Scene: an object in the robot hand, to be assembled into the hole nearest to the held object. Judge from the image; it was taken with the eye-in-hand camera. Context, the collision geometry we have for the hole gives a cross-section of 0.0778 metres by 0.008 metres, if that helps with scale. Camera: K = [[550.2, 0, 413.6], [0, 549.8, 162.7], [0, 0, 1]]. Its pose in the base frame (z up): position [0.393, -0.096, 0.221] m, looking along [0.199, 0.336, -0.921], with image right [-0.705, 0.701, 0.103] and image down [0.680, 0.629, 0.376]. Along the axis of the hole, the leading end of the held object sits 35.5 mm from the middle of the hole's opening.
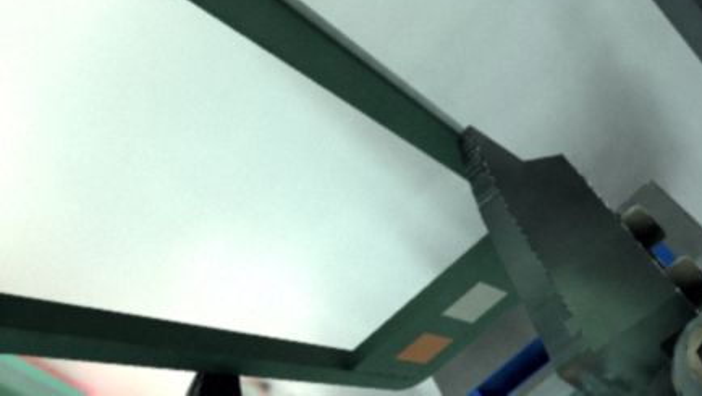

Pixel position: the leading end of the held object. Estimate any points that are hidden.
(494, 311)
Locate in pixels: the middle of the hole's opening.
(565, 331)
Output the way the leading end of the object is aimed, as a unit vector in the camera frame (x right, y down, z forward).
[0.59, 0.36, 0.73]
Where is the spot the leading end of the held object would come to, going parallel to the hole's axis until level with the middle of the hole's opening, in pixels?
(536, 322)
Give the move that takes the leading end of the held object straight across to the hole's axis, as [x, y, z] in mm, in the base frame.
[-6.5, 4.8, 7.3]
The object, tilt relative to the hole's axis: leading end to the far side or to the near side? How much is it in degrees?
near side, 5 degrees
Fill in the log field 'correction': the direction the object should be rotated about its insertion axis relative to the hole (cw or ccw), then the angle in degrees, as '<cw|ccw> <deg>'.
ccw 2
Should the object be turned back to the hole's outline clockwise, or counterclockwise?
counterclockwise
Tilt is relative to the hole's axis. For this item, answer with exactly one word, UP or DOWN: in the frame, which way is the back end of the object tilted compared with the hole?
UP
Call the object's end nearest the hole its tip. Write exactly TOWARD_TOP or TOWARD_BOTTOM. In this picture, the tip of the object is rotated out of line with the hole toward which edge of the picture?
TOWARD_BOTTOM
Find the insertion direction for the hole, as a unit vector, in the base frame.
[0.00, 0.84, -0.55]
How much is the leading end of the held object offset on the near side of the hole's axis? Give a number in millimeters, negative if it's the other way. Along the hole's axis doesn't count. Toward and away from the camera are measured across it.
-10.9
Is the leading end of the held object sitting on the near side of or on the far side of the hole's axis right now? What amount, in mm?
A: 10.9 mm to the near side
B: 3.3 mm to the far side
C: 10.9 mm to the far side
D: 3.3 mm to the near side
C
